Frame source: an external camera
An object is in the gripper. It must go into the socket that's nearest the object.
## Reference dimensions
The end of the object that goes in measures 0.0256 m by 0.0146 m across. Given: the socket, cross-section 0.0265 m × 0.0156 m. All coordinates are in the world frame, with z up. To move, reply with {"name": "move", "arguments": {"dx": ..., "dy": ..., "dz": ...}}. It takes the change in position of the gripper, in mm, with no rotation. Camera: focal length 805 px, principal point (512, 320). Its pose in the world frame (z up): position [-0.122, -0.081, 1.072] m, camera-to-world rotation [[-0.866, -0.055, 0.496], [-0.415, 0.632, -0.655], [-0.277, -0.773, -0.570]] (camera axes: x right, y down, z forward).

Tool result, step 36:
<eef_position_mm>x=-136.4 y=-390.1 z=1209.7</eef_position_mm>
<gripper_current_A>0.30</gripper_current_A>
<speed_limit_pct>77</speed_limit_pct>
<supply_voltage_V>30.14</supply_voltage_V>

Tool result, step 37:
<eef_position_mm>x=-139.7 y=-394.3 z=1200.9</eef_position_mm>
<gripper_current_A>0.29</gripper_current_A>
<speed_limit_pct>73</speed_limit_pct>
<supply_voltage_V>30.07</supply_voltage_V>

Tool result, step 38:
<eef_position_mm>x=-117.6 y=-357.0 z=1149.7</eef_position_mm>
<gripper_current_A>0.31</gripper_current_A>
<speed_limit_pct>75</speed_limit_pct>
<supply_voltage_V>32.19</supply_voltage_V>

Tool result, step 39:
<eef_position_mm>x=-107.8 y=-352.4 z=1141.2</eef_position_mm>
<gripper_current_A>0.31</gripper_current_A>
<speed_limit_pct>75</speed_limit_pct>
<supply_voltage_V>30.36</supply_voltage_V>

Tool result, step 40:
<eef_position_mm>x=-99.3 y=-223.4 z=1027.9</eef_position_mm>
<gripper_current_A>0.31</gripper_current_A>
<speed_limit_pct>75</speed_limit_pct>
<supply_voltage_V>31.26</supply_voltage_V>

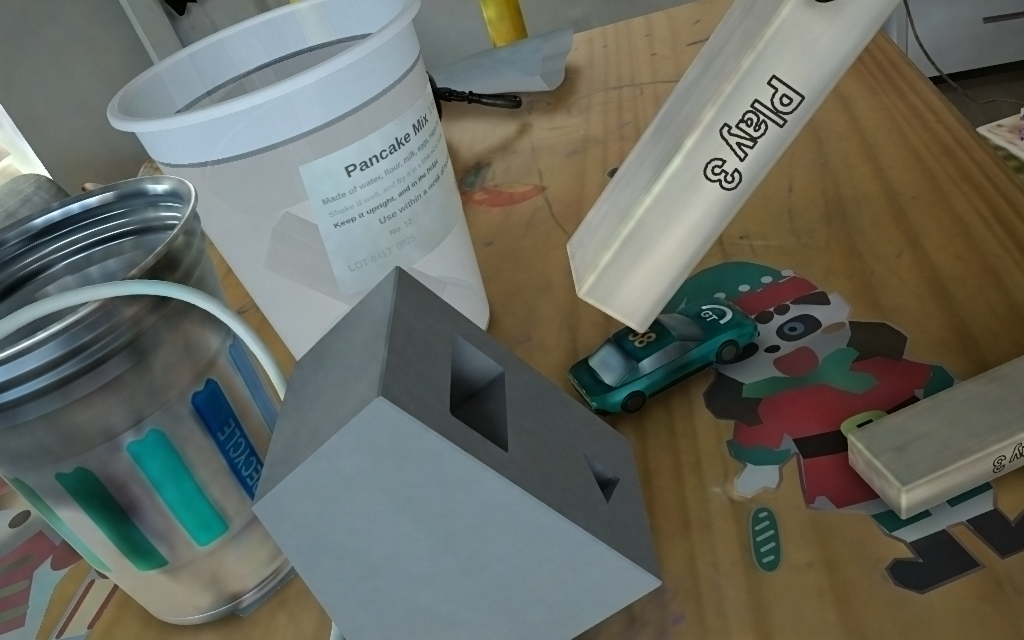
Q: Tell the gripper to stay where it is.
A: {"name": "move", "arguments": {"dx": 0.0, "dy": 0.0, "dz": 0.0}}
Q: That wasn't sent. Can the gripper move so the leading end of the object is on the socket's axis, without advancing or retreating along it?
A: {"name": "move", "arguments": {"dx": -0.1, "dy": 0.1, "dz": -0.1}}
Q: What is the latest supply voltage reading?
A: 31.26 V
